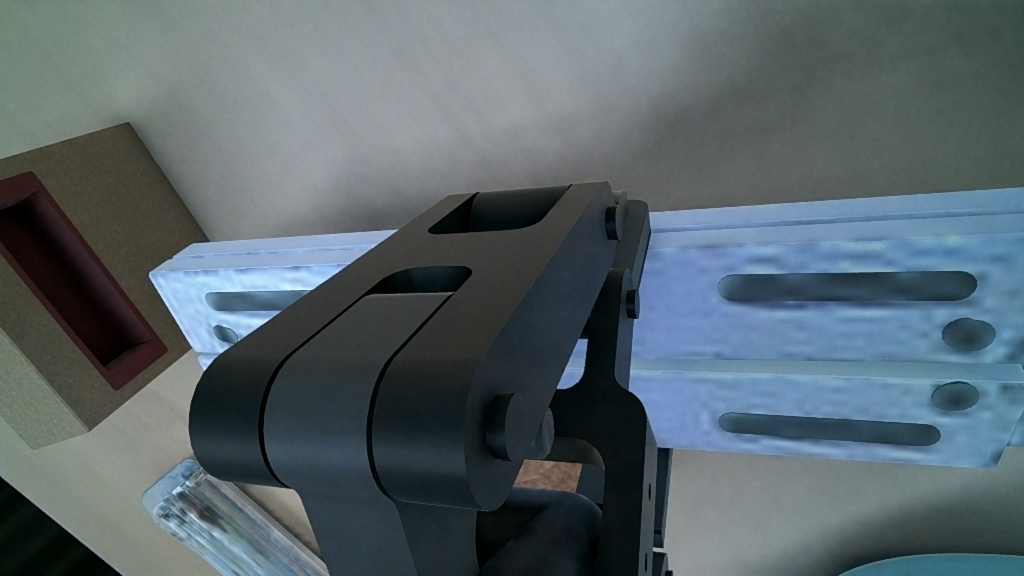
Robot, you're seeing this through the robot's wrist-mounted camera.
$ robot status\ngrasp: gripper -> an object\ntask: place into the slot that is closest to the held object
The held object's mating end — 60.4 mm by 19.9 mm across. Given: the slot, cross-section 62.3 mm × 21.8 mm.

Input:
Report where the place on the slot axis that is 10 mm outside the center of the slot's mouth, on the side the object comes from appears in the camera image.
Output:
[92, 273]

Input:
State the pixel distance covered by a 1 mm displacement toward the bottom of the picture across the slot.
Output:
3.1

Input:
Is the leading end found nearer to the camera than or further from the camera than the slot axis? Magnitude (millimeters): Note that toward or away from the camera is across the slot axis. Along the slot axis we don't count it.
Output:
7.0 mm further

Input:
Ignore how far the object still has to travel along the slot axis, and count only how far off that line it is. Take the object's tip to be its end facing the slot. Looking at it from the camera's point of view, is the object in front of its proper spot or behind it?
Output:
behind

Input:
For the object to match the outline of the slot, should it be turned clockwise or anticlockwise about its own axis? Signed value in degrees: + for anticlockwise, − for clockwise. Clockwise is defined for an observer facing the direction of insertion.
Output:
-4

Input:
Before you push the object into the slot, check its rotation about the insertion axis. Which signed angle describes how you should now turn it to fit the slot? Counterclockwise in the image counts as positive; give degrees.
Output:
-4°

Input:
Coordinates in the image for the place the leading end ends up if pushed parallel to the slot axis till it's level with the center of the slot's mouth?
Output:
[140, 360]

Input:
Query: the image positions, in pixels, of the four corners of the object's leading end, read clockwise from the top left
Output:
[145, 273], [191, 242], [266, 383], [232, 420]

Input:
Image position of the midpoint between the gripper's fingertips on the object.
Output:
[619, 335]

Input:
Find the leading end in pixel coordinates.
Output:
[212, 334]

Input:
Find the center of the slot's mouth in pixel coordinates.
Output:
[73, 282]

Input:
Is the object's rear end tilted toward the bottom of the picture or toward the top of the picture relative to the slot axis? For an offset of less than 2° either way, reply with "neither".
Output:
Down

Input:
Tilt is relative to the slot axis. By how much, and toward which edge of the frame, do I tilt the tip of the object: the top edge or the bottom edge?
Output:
15° toward the bottom edge

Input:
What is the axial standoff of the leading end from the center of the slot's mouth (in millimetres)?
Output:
37.1

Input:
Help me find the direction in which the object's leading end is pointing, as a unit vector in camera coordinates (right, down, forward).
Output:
[-0.94, 0.03, 0.35]

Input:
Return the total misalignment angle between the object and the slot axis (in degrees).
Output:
15
